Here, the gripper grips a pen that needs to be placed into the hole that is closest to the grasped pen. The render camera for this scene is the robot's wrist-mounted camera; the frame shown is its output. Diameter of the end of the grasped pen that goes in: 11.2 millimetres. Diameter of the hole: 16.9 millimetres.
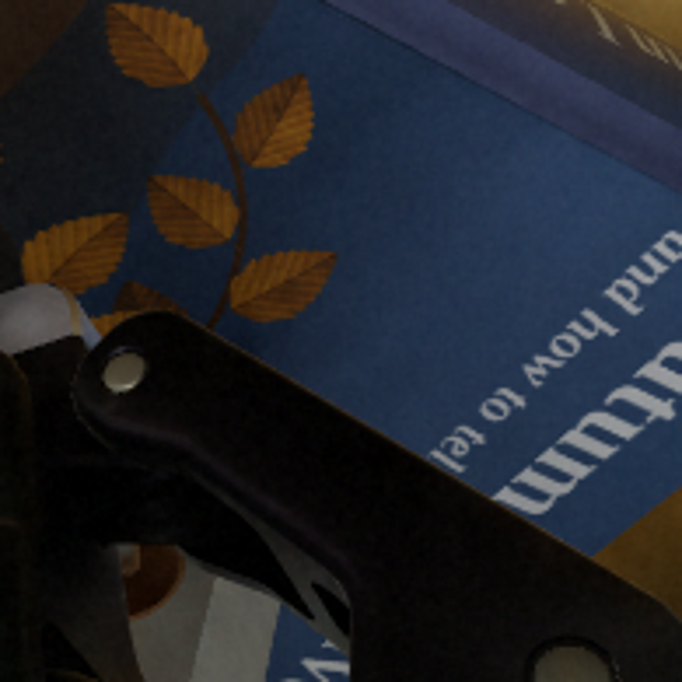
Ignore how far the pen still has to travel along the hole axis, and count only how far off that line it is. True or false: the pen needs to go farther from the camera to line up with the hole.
True
